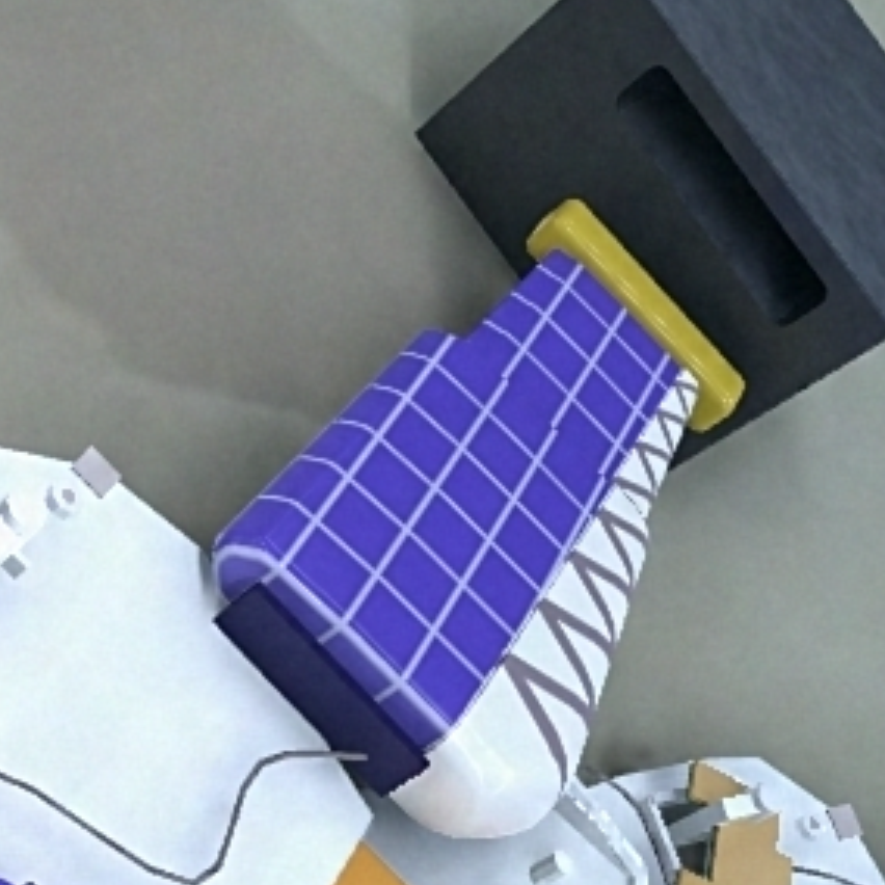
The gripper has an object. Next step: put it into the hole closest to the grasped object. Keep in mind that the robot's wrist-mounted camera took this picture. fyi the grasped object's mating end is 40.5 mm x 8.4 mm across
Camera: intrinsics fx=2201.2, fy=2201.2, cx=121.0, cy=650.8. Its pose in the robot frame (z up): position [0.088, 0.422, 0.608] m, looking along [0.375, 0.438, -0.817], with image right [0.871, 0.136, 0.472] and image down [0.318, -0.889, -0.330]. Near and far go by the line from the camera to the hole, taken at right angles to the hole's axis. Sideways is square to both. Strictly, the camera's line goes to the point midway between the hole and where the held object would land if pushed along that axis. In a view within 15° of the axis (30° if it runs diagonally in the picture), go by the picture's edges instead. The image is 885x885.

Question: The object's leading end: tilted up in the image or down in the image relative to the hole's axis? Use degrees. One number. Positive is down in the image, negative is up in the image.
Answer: -10
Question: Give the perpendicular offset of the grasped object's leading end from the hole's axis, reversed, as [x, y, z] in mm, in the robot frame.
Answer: [-4.9, 4.0, 16.7]
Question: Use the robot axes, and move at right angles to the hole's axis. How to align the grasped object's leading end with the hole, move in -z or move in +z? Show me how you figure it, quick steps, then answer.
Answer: Move down in the image ≈ -6.0 mm, along [0.77, -0.63, 0.02]
Move away from the camera ≈ -16.8 mm, along [0.02, -0.01, -1.00]
z: -6.0 × 0.02 + -16.8 × -1.0 = 16.7 mm
Answer: +z
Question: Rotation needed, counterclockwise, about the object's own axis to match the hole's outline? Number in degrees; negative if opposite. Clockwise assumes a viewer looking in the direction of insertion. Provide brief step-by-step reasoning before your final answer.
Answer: Across its leading end, its midline runs from (557,206) to (731,396)
Matched to the hole, that would run from (558,205) to (730,397)
So it's rolled about 1° counterclockwise
Answer: -1
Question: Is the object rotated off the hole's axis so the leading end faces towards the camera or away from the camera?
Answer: away
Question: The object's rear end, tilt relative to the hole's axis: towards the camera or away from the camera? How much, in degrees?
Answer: towards, 12°
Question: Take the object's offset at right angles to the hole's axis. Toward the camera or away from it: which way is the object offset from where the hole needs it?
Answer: Away
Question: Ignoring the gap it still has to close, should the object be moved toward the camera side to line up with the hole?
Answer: Yes
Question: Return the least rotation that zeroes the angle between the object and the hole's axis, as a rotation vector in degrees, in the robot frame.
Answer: [10, -8, -10]
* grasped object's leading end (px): (645,302)
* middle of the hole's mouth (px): (720,197)
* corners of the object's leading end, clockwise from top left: (538,222), (576,190), (751,382), (711,410)
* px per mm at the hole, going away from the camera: 5.7
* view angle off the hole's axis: 36°
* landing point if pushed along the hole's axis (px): (669,283)
